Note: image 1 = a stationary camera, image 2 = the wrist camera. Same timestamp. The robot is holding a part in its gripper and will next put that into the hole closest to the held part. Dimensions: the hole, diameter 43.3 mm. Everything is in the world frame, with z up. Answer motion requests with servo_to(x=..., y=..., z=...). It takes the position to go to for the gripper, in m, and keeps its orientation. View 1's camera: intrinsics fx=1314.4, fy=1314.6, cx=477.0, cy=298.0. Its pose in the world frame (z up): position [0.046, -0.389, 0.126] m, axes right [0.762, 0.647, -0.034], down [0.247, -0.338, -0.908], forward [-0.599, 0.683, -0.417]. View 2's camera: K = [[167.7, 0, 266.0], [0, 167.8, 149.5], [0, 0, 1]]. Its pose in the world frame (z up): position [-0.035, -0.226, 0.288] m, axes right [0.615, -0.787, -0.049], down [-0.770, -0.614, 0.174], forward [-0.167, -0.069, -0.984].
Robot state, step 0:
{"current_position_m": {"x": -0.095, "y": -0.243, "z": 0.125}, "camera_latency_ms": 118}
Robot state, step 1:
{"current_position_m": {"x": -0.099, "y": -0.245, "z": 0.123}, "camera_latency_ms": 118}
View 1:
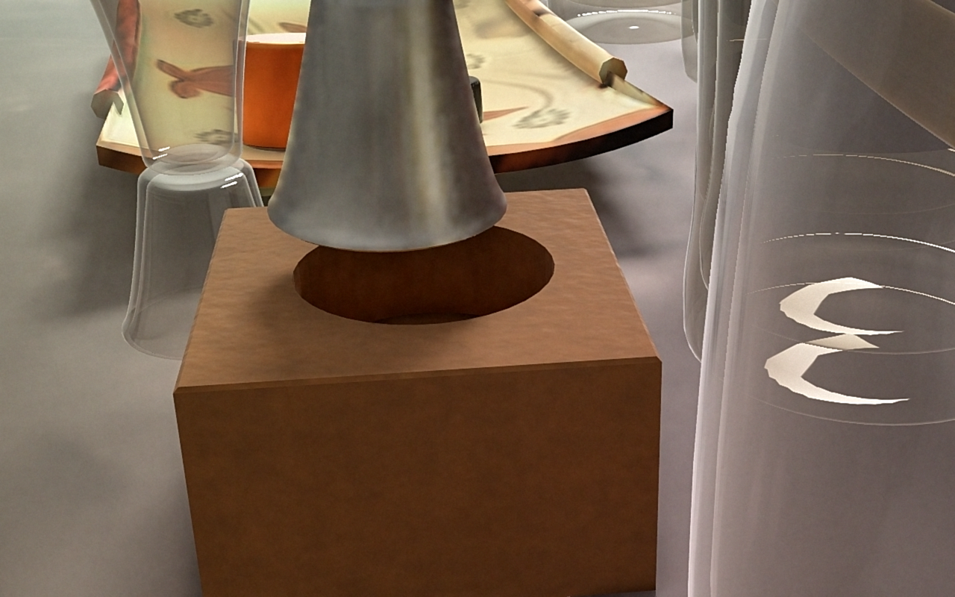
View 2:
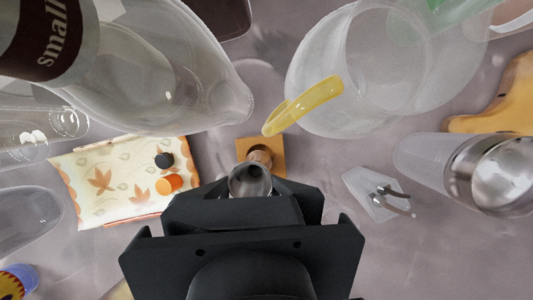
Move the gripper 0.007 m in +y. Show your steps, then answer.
Now at {"x": -0.099, "y": -0.245, "z": 0.123}
Move by {"x": 0.000, "y": 0.007, "z": 0.000}
x: -0.099 + 0.000 = -0.099
y: -0.245 + 0.007 = -0.238
z: 0.123 + 0.000 = 0.123
=> servo_to(x=-0.099, y=-0.238, z=0.123)
